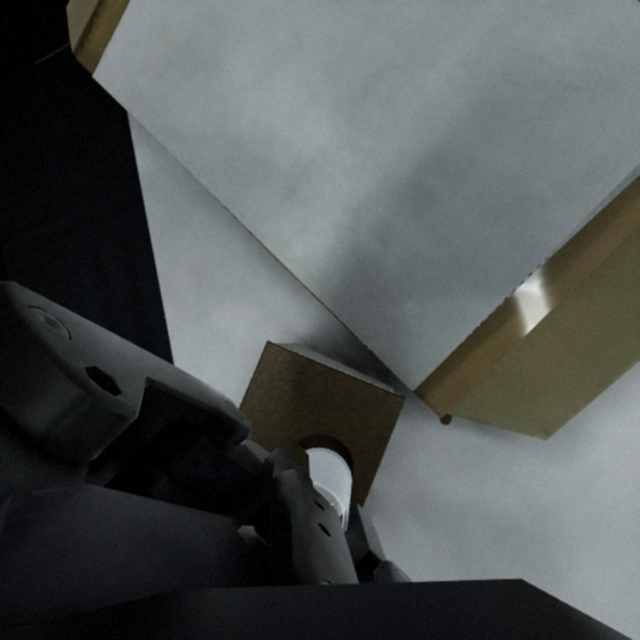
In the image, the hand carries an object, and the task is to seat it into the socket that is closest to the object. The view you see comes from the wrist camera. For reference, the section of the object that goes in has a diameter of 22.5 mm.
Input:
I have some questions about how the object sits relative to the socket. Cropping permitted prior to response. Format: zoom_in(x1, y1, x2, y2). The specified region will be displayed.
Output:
zoom_in(270, 410, 410, 550)
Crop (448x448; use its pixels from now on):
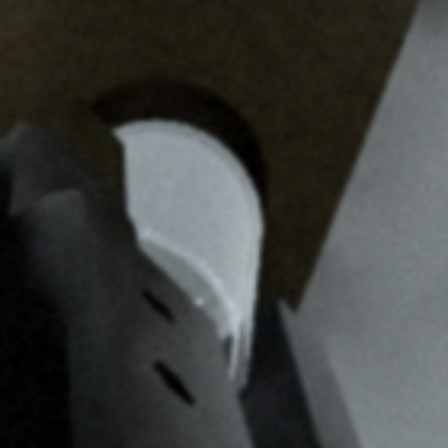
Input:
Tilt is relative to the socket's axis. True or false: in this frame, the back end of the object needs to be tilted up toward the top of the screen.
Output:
True
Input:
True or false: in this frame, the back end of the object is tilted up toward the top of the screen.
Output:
False
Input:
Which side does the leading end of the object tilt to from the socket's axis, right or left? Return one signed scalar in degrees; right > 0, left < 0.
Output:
+7
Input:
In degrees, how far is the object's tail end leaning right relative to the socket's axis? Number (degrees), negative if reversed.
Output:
-7
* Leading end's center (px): (160, 218)
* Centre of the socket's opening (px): (158, 189)
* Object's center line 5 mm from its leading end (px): (154, 236)
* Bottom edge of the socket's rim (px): (158, 301)
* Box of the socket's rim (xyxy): [49, 78, 268, 301]
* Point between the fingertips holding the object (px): (120, 300)
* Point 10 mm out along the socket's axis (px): (159, 210)
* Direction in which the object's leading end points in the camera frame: [0.12, -0.05, 0.99]
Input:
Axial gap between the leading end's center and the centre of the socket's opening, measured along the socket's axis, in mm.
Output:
Can't tell exactly when looking along the axis: about 4 to 24 mm. A look from the side would help.
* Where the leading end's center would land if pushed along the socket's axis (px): (159, 186)
